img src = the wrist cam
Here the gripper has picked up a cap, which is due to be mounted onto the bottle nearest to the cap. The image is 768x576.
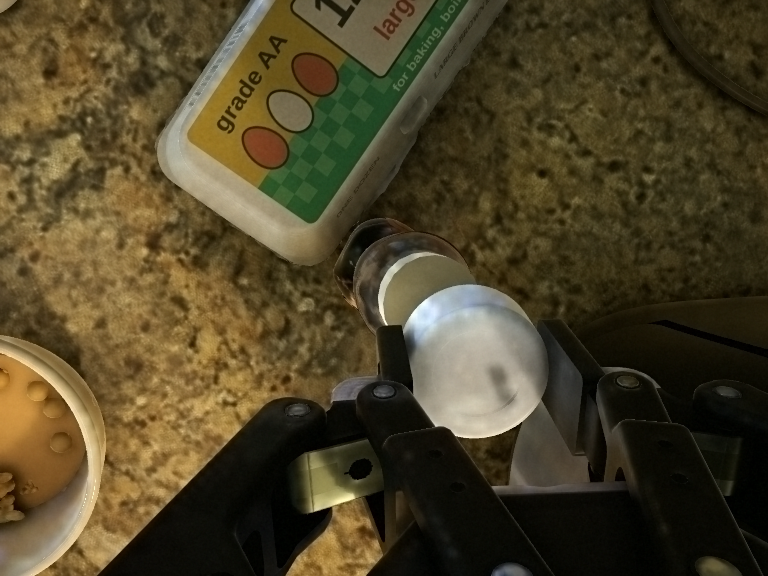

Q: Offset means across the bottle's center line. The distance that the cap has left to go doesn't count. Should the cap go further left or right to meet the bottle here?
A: left
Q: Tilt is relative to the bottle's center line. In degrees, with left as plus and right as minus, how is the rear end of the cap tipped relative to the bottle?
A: +5.8°
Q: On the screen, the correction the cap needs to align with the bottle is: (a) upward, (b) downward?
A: (a) upward
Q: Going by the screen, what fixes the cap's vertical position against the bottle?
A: Bring it higher
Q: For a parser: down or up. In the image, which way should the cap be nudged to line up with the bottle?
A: up
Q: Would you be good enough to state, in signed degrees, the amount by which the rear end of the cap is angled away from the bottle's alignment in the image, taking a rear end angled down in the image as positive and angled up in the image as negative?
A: +6.5°
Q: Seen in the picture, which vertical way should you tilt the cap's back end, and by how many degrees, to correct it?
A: Up, 6.5°
